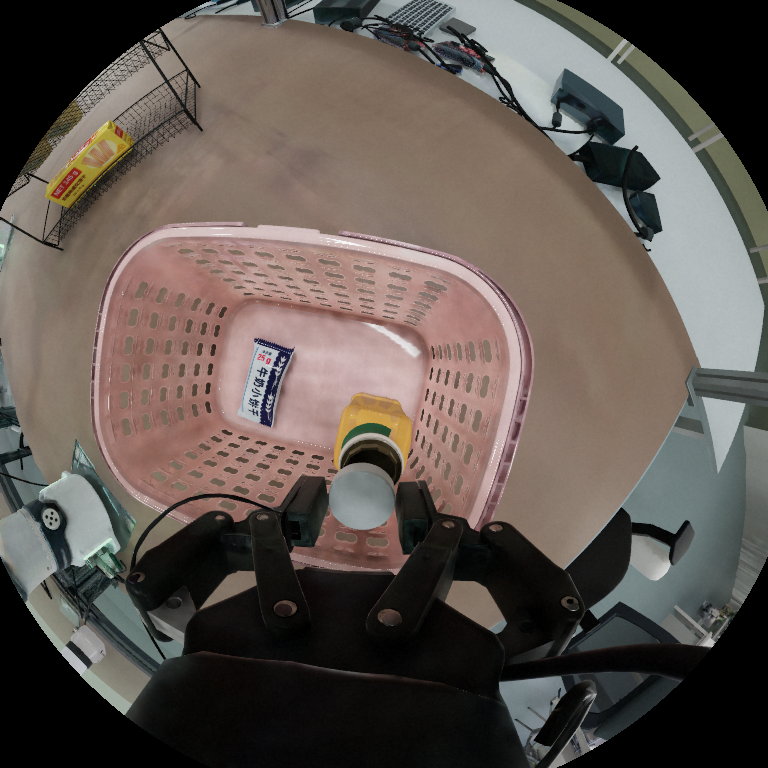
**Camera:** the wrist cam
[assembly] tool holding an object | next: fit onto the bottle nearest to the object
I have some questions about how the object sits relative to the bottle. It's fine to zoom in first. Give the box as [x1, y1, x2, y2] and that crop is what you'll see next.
[270, 420, 400, 550]
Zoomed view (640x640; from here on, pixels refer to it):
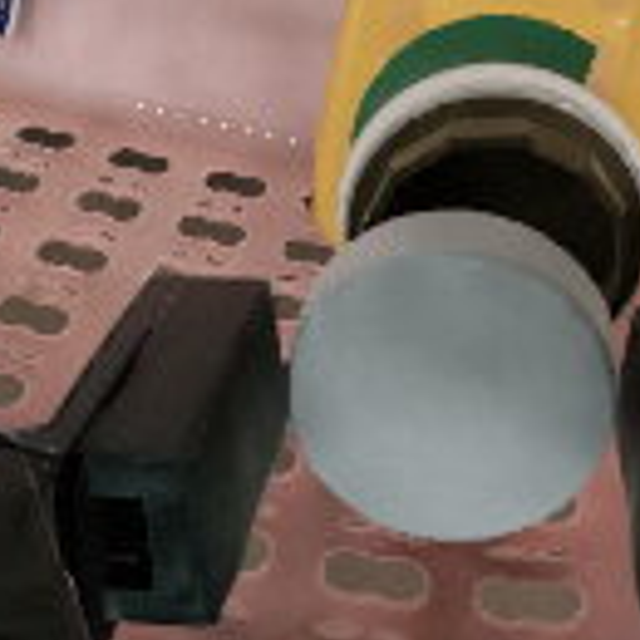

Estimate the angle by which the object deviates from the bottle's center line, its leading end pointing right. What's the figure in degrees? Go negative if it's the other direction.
1

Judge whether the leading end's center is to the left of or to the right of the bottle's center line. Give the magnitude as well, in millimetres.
left, 4 mm

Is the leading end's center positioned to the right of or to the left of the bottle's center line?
left

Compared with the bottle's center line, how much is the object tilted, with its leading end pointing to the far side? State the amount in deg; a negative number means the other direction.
2

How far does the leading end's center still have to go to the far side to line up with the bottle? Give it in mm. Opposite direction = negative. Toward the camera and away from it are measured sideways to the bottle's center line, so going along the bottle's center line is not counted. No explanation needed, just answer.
-12

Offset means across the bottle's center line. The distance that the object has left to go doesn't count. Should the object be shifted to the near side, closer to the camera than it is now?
Yes

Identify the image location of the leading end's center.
(455, 359)

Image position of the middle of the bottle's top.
(496, 263)

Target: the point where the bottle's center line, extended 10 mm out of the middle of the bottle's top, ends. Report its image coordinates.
(494, 296)

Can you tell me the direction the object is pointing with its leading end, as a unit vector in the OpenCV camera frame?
[-0.02, -0.05, 1.00]

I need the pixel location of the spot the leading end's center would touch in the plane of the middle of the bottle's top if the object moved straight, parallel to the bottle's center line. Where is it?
(456, 348)

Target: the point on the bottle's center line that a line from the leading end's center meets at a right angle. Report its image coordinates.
(495, 273)
